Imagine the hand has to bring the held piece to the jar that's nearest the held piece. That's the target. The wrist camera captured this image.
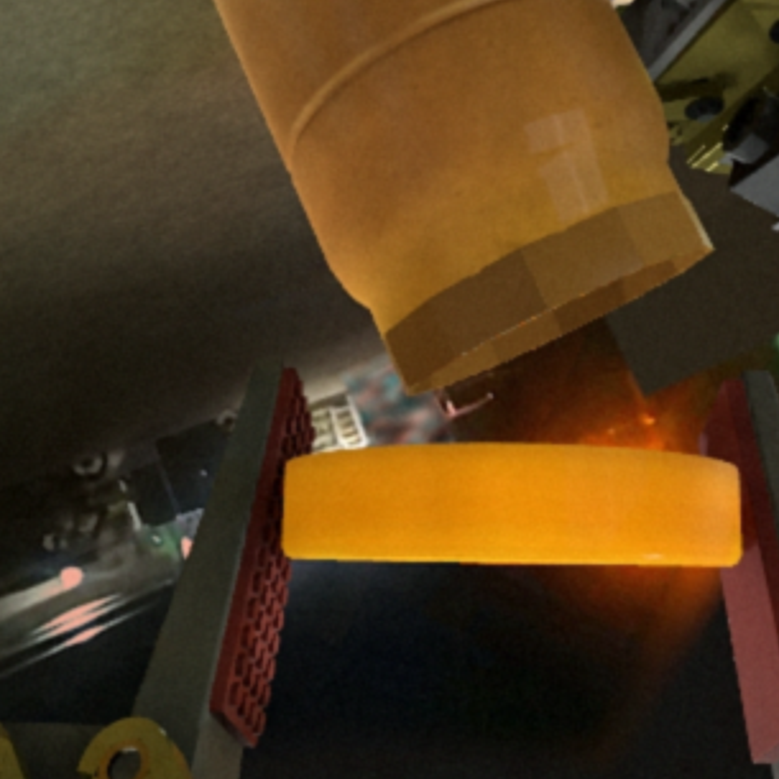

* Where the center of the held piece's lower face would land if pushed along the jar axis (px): [458, 360]
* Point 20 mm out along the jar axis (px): [601, 417]
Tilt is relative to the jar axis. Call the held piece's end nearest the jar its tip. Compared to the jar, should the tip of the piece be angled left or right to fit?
Left.
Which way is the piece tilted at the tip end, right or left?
Right
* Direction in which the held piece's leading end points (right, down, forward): [0.02, -0.96, 0.28]
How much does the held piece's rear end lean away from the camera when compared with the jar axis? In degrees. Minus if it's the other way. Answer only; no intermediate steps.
-11
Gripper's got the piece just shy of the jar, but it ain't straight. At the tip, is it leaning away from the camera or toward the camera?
Away
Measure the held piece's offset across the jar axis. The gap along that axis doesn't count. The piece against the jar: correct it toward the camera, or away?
away
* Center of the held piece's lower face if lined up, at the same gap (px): [604, 424]
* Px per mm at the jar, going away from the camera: 0.5
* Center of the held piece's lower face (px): [509, 473]
